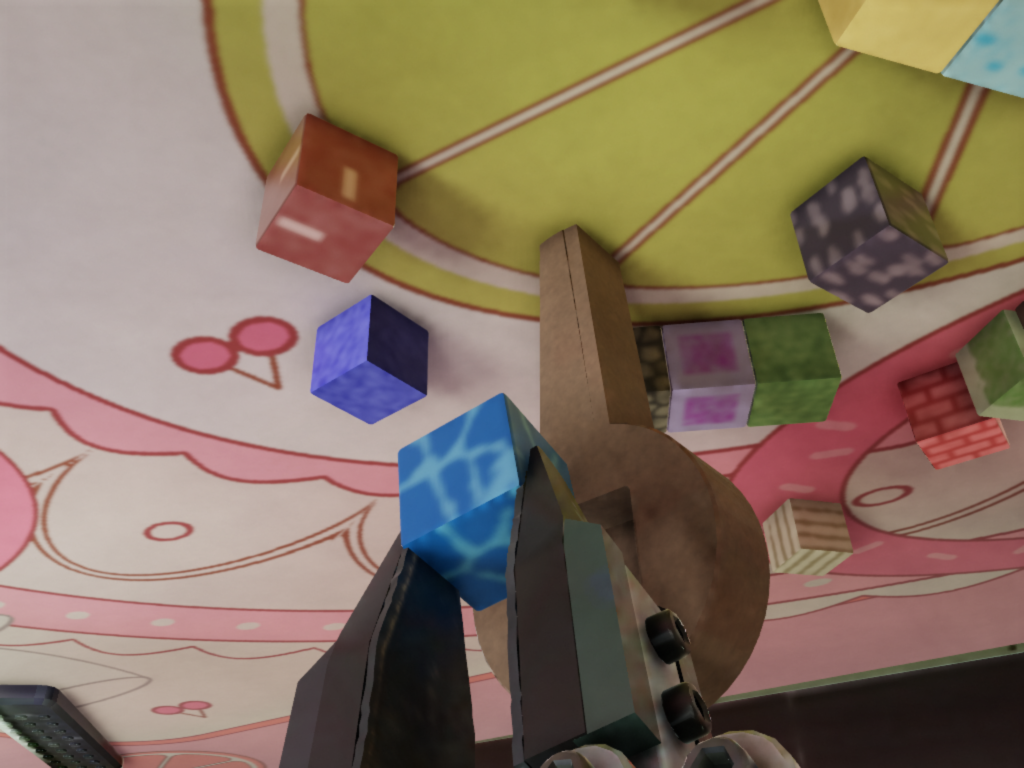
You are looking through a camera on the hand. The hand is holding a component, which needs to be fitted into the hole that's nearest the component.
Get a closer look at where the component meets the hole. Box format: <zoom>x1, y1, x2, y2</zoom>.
<zoom>320, 338, 750, 768</zoom>
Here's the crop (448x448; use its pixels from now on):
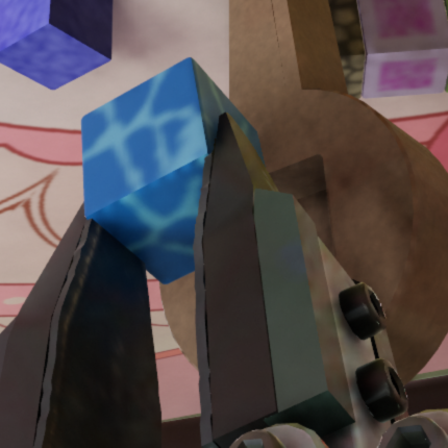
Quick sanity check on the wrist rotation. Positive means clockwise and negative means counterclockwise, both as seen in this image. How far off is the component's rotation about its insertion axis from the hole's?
-13°
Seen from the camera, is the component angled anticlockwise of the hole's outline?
Yes
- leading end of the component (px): (213, 207)
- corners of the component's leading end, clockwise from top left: (152, 186), (259, 130), (283, 230), (164, 288)
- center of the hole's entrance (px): (274, 231)
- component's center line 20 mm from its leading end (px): (138, 132)
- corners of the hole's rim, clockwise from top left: (220, 192), (322, 152), (337, 276), (226, 310)
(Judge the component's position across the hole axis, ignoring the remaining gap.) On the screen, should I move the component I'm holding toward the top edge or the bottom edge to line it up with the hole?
top
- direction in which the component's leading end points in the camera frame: [0.53, 0.61, 0.59]
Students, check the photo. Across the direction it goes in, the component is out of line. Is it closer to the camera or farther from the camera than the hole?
Closer
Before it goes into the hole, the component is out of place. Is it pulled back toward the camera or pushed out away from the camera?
Pulled back
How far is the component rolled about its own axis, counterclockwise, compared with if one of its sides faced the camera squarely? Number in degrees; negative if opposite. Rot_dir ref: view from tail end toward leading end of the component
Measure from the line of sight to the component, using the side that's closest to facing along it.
-26
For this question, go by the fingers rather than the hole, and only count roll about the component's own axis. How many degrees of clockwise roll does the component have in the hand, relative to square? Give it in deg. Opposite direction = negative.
1
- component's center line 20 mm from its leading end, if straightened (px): (122, 161)
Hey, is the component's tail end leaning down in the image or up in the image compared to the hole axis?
up
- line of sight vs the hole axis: 40°
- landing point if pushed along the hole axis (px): (284, 242)
